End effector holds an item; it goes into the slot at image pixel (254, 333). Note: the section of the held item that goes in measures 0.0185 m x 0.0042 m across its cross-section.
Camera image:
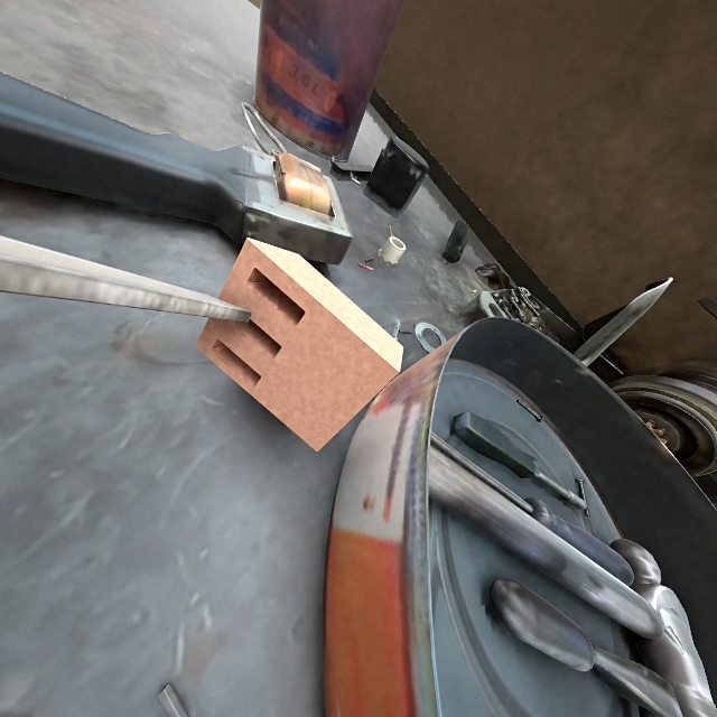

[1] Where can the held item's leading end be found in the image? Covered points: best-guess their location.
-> (227, 308)

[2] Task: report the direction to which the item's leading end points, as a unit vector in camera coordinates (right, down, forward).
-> [0.06, -0.09, 0.99]

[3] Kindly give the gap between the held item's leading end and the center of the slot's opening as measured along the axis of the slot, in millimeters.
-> 2.5 mm

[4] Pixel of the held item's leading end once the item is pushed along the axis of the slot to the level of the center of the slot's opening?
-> (233, 308)

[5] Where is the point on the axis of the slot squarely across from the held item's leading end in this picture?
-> (248, 334)

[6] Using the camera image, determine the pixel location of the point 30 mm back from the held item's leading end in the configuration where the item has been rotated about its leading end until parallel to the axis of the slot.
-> (109, 319)

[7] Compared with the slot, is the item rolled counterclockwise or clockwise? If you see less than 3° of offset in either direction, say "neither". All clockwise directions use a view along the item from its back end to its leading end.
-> Counterclockwise

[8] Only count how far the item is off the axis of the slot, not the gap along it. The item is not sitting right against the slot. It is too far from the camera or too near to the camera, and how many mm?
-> Too far from the camera, by 5.3 mm.

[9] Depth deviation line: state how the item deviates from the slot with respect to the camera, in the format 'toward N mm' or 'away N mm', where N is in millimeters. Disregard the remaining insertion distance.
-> away 5.3 mm

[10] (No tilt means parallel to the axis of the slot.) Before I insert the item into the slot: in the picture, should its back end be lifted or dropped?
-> Dropped

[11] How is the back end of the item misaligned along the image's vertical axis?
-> Tilted up

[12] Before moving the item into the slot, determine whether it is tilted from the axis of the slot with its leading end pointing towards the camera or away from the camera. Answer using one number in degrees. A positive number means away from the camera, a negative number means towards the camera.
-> 12

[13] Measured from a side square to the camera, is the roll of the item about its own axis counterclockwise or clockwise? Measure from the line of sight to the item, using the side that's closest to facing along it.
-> Clockwise
